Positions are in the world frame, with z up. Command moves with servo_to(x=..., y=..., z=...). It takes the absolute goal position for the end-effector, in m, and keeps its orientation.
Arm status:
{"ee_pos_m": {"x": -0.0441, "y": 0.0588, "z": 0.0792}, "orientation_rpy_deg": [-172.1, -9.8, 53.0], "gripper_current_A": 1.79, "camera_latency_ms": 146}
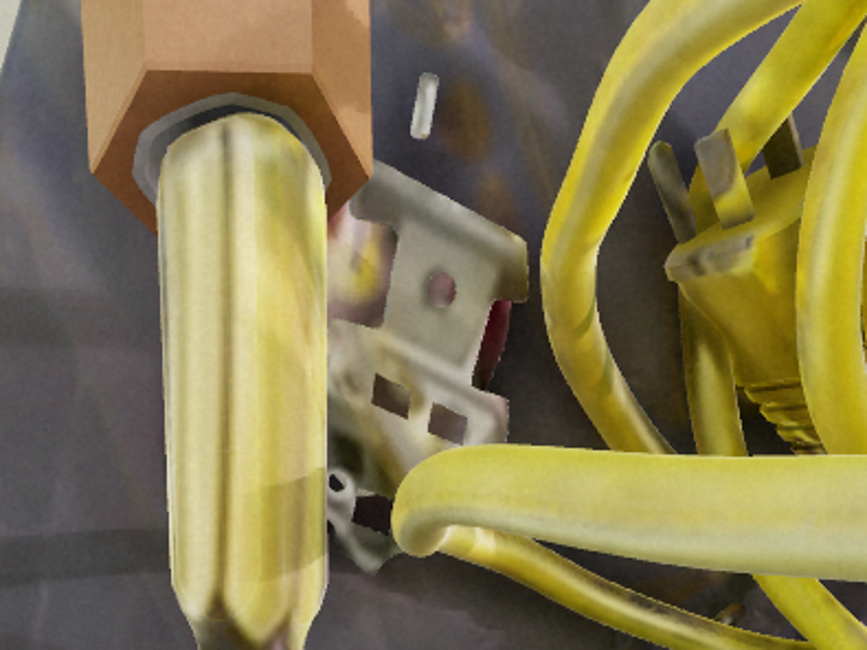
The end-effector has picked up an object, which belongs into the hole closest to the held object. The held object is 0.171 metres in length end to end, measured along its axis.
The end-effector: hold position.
servo_to(x=-0.0441, y=0.0588, z=0.0792)
